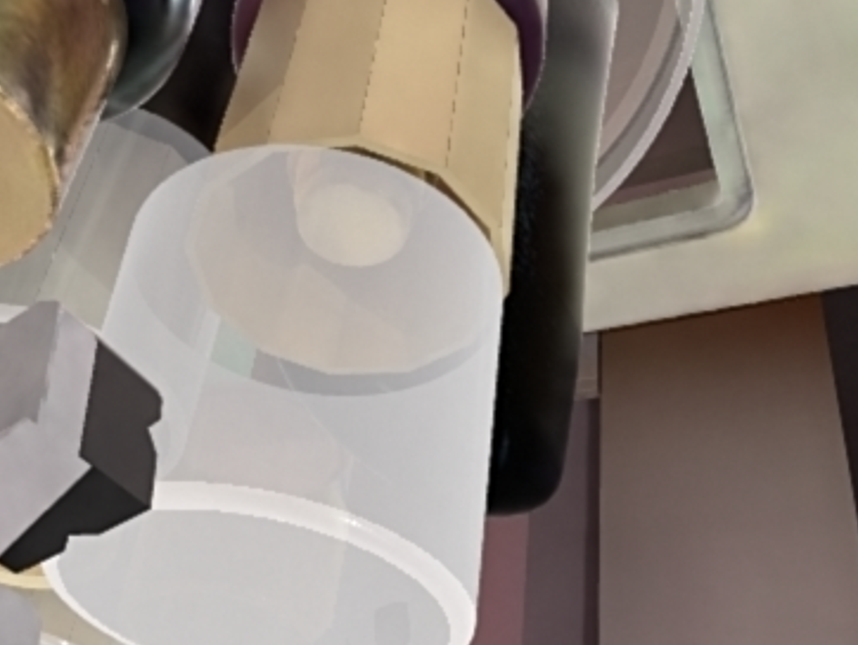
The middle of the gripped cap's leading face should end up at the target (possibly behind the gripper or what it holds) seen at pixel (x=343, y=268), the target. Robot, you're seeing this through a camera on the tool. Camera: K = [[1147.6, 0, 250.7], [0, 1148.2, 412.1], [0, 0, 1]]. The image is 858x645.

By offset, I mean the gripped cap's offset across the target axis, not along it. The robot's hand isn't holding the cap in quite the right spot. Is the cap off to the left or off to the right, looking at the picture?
It's off to the left.
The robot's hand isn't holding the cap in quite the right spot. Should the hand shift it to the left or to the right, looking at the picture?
It should shift it to the right.
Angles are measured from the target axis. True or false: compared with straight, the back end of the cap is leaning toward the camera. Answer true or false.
false
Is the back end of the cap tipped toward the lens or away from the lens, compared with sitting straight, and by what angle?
Away from the lens, 5°
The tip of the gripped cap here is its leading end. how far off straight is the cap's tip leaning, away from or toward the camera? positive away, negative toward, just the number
-5°
